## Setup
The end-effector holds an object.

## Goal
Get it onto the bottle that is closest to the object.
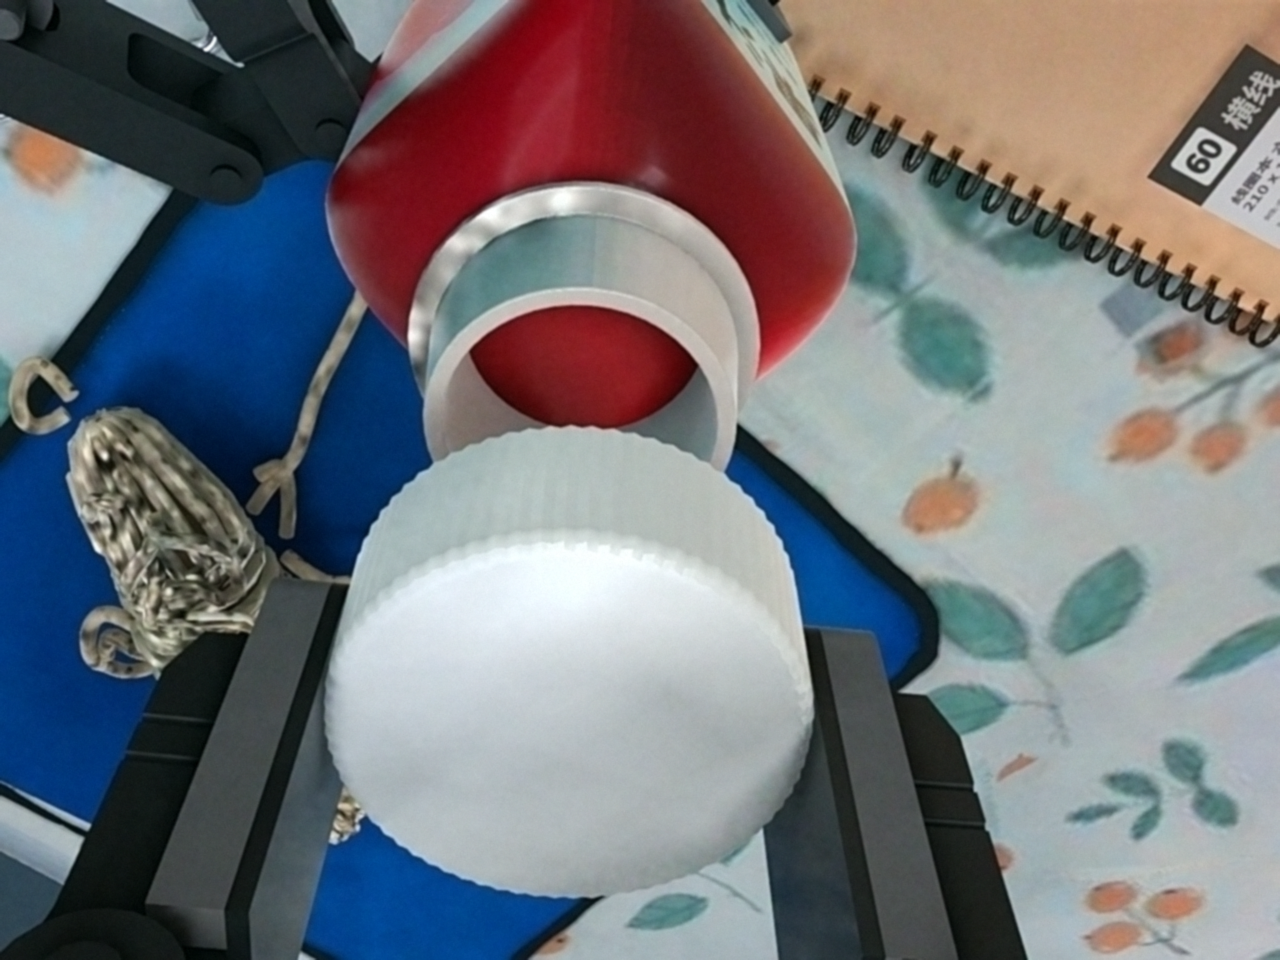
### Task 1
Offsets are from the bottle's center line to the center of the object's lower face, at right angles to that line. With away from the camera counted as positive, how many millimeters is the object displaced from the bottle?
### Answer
4.9 mm
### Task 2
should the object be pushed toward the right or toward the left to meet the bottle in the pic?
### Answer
toward the left
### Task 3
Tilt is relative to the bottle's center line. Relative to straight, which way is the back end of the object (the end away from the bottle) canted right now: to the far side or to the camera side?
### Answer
Camera side
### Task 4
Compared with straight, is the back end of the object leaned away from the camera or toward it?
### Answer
Toward the camera
